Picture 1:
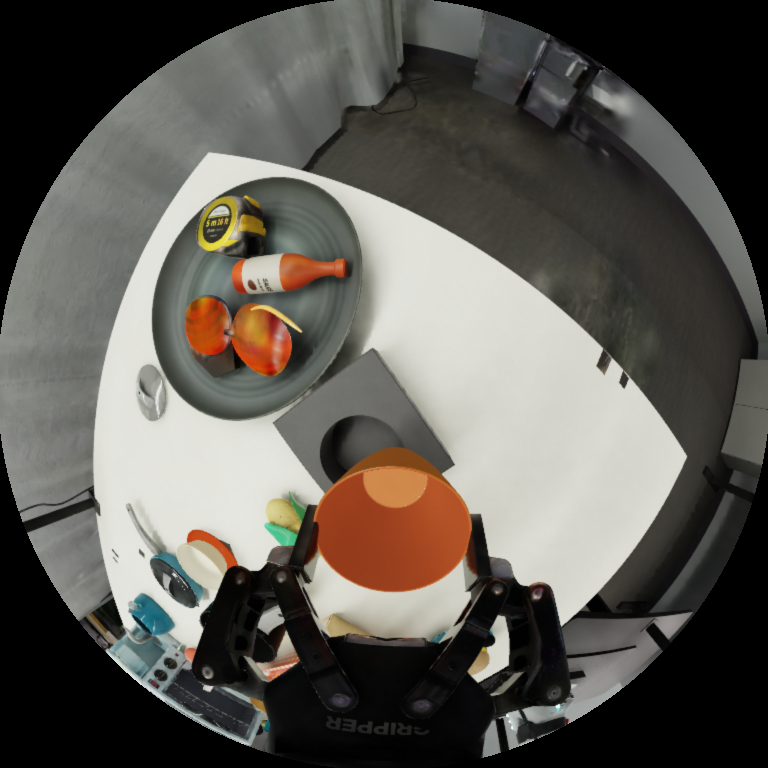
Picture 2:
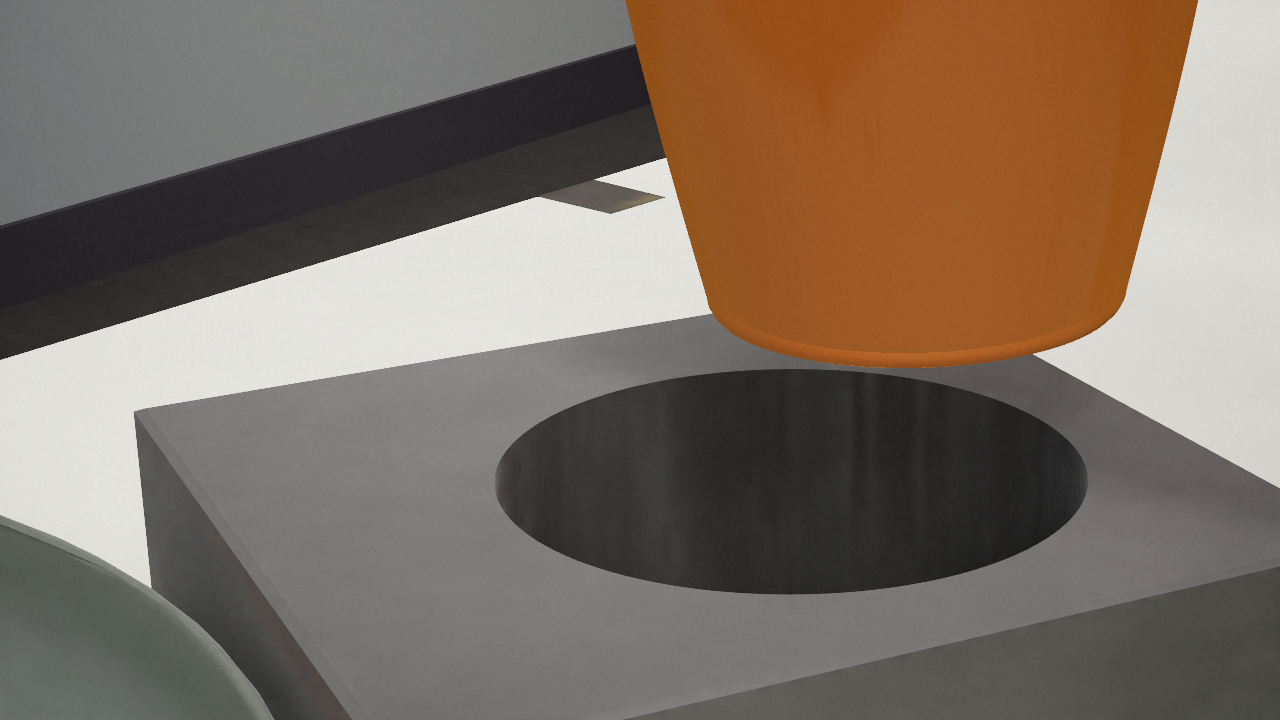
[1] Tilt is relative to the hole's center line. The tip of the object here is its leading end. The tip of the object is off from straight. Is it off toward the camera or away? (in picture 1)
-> away
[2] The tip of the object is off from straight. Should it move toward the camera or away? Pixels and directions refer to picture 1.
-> toward
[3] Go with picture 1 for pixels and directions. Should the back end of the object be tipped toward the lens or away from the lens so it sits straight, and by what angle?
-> Away from the lens, 1.7°
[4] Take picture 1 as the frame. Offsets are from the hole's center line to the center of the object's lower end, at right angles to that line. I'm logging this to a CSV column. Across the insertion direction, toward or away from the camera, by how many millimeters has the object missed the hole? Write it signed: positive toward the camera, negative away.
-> -6.4
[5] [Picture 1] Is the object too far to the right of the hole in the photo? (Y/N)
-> Y
